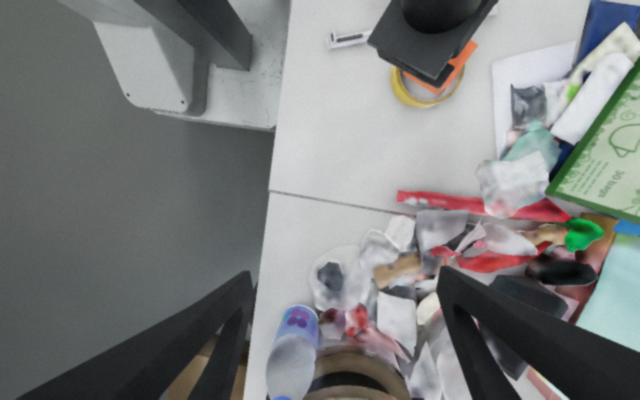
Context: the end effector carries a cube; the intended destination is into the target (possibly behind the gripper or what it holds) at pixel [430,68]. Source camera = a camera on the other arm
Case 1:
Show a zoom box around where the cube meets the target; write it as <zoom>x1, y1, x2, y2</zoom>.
<zoom>330, 0, 470, 140</zoom>
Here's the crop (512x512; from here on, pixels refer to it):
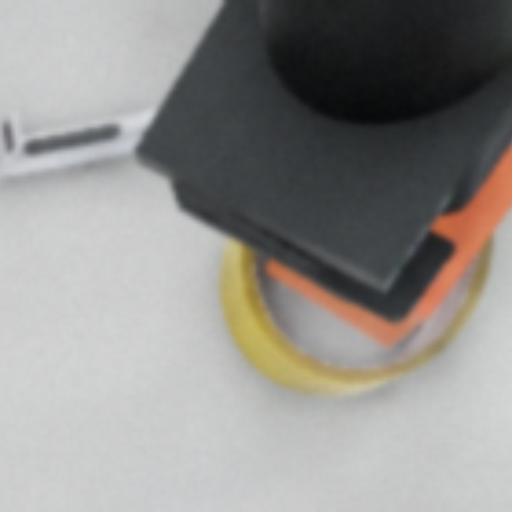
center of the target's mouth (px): (368, 249)
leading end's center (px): (371, 246)
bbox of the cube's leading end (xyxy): [264, 136, 484, 352]
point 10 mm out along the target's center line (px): (380, 239)
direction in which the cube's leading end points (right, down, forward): [0.18, -0.18, 0.97]
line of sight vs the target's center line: 25 deg
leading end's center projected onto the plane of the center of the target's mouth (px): (364, 252)
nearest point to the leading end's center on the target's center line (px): (376, 243)
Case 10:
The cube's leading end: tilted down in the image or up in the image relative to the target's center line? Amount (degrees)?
up, 1 deg
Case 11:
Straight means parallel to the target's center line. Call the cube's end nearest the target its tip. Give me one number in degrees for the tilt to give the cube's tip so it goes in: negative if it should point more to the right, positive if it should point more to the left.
+8°
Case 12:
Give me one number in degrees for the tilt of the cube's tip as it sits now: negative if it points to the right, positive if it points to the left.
-8°
